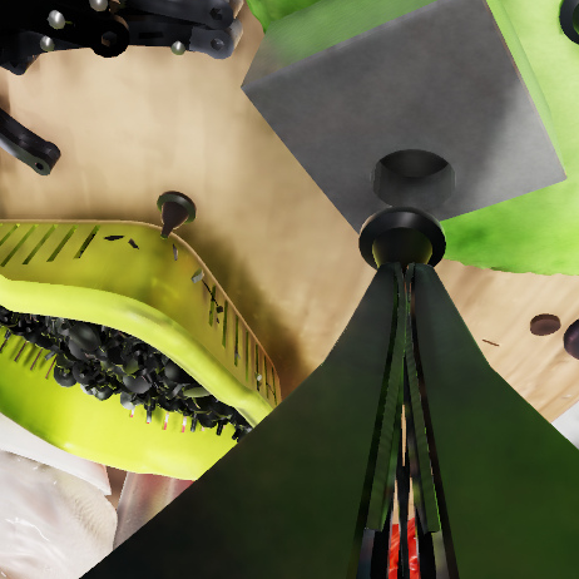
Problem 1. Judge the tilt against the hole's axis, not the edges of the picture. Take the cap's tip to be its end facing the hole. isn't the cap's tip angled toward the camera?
no

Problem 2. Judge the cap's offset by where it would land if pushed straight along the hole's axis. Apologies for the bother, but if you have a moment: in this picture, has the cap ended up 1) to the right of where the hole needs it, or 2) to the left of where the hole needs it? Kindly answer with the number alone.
2
